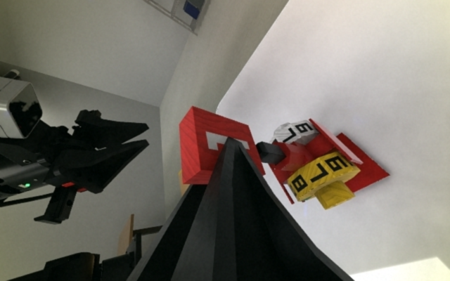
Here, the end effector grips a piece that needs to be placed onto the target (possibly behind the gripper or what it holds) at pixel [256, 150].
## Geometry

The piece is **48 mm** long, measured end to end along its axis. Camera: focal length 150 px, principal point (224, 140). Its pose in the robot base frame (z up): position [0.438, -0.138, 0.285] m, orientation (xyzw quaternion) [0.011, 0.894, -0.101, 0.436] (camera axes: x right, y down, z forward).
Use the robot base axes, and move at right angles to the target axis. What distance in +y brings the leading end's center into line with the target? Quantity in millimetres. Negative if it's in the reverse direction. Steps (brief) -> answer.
Move down in the image ≈ -3.3 mm, along [0.18, 0.98, 0.00]
Move away from the camera ≈ -1.7 mm, along [0.98, -0.18, 0.00]
y: -3.3 × 0.98 + -1.7 × -0.18 = -2.9 mm
So: -2.9

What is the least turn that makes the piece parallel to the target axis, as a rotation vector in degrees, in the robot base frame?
[0, 1, 0]

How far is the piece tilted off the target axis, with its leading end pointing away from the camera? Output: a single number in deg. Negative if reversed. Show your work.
If it were straight, the piece would be seen about 44° from end-on
It's seen about 43° from end-on
Its rear end leans 44 - 43 = 1° toward the camera, so its leading end points away from the camera
So: 1

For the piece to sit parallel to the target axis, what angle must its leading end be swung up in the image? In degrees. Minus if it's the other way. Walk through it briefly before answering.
Leading end at (247, 153)
30 mm back along its center line: (214, 147)
If it were straight, that would be at (213, 147)
The difference has a component of 0.3 px up in the image
At about 1.6 px/mm, that's 0.3 / 1.6 = 0.2 mm
Its rear end leans asin(0.2 / 30) = 0° that way
So: 0

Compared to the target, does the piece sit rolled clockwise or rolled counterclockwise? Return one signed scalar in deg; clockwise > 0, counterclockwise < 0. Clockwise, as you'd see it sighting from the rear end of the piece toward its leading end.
6

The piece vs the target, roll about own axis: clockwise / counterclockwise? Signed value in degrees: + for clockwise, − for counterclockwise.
6

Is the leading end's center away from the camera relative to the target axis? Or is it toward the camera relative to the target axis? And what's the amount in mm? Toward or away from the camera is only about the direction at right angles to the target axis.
Away, 1.7 mm

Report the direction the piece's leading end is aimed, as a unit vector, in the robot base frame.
[0.01, 0.00, -1.00]

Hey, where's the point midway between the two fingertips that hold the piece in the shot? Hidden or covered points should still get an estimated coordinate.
(222, 147)

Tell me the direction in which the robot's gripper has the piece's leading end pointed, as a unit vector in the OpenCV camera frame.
[0.77, 0.18, 0.61]

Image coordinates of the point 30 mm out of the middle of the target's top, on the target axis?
(225, 144)

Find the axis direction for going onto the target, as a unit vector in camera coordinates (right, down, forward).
[0.78, 0.17, 0.60]

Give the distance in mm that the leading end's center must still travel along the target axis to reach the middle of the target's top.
7.2 mm

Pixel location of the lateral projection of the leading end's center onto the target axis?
(249, 149)
